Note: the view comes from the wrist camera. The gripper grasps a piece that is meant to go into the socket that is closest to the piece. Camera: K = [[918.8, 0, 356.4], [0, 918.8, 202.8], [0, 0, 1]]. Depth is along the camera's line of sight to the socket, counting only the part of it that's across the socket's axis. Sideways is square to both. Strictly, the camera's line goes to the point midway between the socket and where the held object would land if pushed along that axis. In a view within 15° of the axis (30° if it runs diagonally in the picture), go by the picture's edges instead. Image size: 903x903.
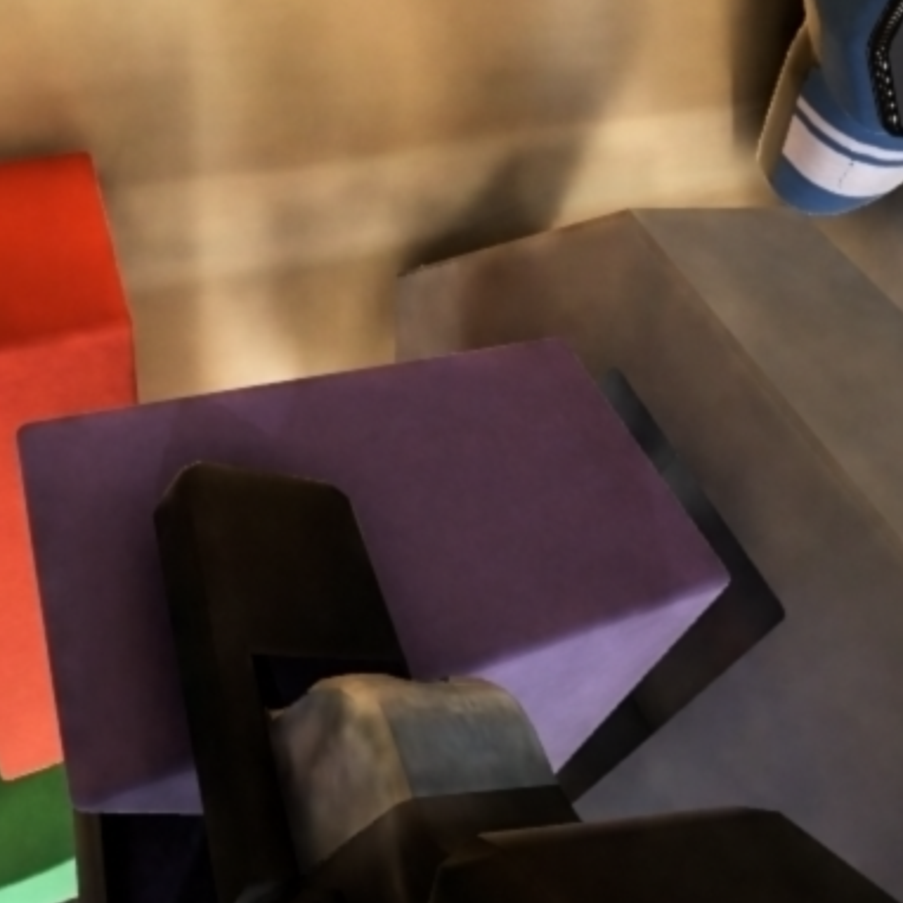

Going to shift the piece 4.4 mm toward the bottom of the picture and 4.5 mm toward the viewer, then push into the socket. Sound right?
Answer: No. That move goes the wrong way. Swing the piece's back end 3° toward the top of the picture and 3° toward the viewer, pivoting on its leading end. Move the piece 4.4 mm toward the bottom of the picture and 4.5 mm away from the viewer. Then guide it straight in.
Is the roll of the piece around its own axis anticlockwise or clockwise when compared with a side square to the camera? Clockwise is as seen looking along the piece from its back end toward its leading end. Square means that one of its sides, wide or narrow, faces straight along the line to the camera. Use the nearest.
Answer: Anticlockwise
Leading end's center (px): x=540, y=590
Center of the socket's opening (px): x=572, y=614
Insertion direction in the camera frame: [0.90, -0.01, 0.45]
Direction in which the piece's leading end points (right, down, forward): [0.90, -0.07, 0.43]
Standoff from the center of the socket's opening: 7.7 mm
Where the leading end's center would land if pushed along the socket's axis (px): x=580, y=580
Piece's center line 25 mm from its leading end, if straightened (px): x=397, y=624
